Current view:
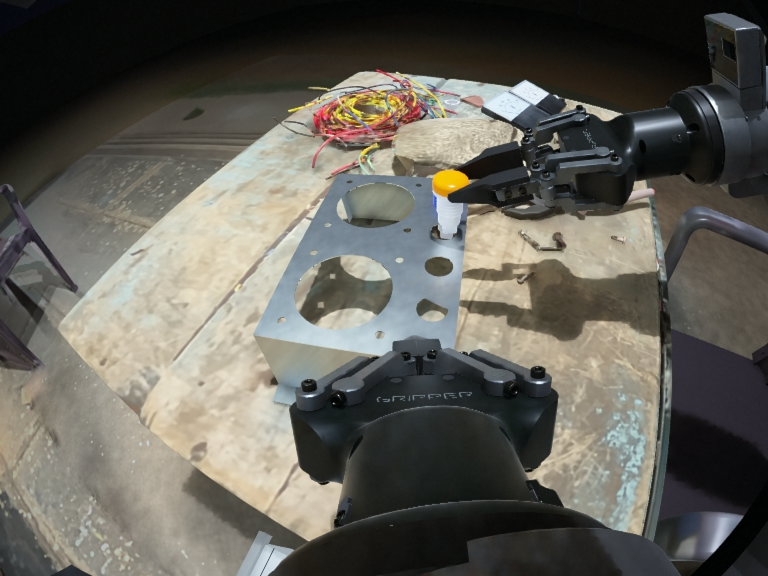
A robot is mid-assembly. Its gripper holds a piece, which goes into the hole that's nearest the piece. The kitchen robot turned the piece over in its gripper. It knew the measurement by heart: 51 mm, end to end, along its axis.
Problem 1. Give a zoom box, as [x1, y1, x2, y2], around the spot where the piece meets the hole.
[400, 150, 500, 250]
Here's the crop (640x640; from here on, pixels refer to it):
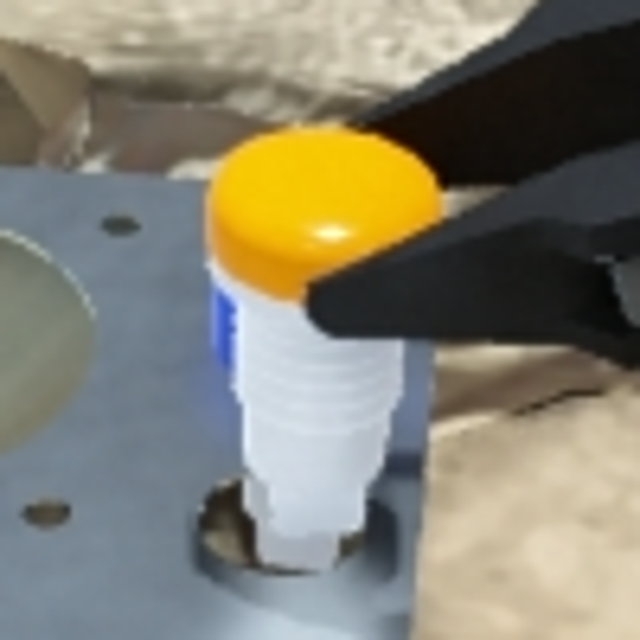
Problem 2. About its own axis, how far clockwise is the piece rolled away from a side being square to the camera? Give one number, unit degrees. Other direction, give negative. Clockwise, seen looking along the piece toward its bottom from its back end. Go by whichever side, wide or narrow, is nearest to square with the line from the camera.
-9
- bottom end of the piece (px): [311, 505]
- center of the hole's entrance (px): [282, 520]
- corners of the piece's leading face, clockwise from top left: [261, 473], [348, 469], [362, 539], [272, 543]
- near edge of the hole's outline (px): [279, 575]
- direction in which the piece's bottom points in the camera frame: [0.08, 0.65, 0.75]
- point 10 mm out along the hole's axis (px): [285, 459]
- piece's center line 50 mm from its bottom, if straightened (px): [325, 169]
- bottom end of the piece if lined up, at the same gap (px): [283, 503]
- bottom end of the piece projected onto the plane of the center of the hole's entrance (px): [310, 523]
